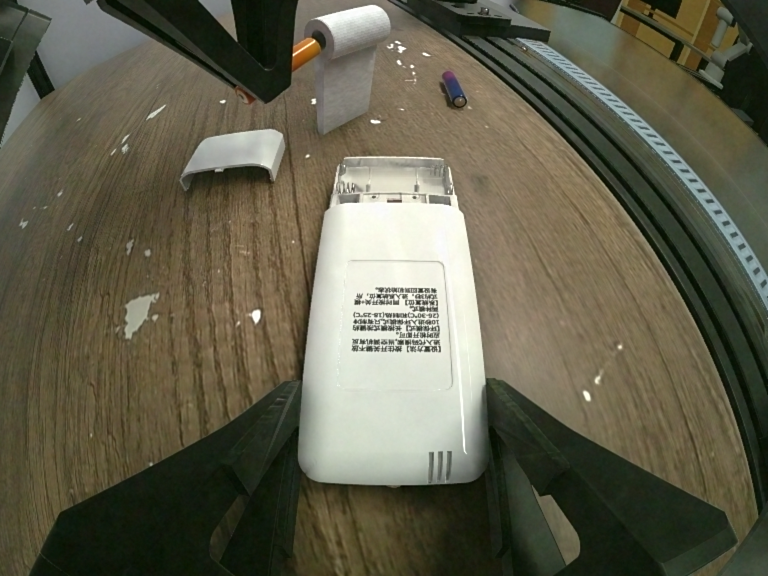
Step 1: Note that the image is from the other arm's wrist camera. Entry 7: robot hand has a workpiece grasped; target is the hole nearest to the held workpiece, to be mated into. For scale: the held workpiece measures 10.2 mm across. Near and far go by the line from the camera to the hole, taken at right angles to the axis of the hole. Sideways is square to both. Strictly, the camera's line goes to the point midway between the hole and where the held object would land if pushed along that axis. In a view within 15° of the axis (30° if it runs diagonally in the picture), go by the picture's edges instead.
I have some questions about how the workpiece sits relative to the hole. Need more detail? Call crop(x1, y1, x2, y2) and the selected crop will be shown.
crop(260, 0, 360, 100)
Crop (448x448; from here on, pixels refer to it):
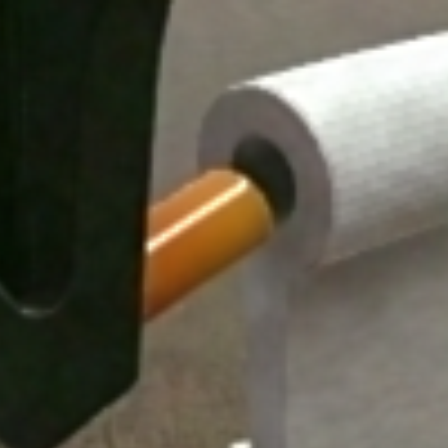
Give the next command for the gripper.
Swing the workpiece's rear end 12 deg up in the image, pivoting on its leading end. Shift the workpiece 1.9 mm up in the image. Then push it straight in.
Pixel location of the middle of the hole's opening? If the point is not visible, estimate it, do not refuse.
(262, 181)
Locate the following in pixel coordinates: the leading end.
(240, 206)
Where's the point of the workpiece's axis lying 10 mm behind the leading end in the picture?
(171, 250)
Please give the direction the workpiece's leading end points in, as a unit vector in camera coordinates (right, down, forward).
[0.60, -0.76, 0.24]
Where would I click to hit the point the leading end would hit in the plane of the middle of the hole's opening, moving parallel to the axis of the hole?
(266, 197)
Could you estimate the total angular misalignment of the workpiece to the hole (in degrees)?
12 deg
